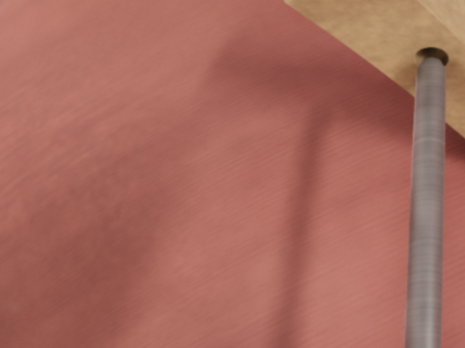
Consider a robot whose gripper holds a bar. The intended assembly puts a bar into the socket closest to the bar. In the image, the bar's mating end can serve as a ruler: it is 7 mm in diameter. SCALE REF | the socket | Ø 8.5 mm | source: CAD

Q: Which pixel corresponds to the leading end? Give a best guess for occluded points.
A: (431, 64)

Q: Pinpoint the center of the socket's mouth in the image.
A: (431, 59)

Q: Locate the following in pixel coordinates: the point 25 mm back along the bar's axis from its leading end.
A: (428, 143)

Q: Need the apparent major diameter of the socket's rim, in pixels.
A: 35

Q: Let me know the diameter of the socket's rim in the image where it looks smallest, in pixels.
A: 23

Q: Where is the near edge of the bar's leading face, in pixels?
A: (431, 55)

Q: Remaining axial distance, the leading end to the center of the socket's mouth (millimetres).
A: 3 mm

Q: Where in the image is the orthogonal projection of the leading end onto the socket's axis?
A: (431, 68)

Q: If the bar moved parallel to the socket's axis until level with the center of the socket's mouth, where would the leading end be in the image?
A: (431, 54)

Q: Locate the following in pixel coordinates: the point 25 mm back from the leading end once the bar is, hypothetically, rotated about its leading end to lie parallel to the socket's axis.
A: (431, 144)

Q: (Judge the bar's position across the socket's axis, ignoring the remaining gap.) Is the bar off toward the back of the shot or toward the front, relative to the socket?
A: Toward the front

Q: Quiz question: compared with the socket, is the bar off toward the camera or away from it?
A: Toward it

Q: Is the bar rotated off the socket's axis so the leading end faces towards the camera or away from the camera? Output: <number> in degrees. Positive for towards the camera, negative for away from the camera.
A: -1

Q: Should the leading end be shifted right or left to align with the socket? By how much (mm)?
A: 0 mm

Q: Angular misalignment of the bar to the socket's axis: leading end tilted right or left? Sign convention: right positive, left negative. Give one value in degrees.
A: 1

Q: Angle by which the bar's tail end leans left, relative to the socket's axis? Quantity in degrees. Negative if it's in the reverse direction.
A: 1
